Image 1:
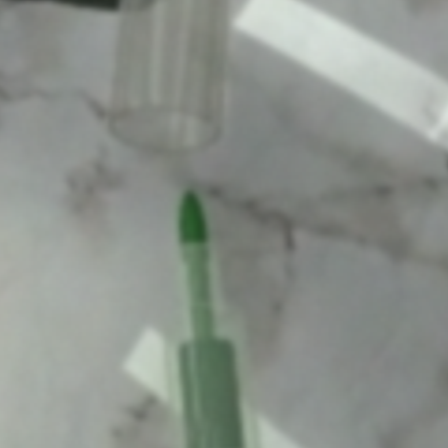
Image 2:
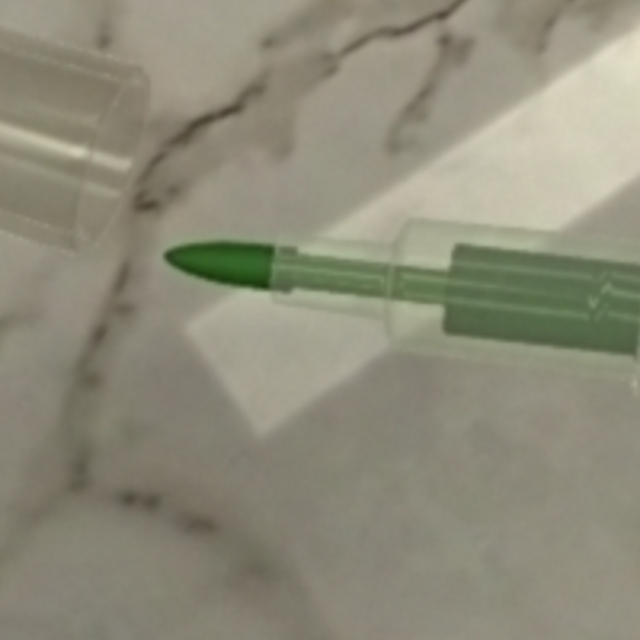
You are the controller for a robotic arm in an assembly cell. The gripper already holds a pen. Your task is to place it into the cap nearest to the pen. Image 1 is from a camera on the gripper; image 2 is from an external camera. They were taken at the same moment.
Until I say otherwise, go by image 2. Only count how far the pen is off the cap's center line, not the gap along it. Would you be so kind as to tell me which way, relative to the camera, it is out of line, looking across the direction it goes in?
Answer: Away from the camera
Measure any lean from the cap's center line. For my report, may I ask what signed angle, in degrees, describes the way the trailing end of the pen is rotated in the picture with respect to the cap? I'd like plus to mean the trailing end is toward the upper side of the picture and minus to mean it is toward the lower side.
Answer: +10°
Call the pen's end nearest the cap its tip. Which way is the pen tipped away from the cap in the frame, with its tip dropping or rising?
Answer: dropping
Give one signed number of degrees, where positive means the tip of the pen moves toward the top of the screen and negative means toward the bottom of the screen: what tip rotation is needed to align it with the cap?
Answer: 10
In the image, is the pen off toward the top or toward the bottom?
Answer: Bottom
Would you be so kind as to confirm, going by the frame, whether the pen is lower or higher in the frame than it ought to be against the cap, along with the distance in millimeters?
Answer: Lower, 4.1 mm
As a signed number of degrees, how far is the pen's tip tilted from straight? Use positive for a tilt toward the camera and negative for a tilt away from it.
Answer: +2°
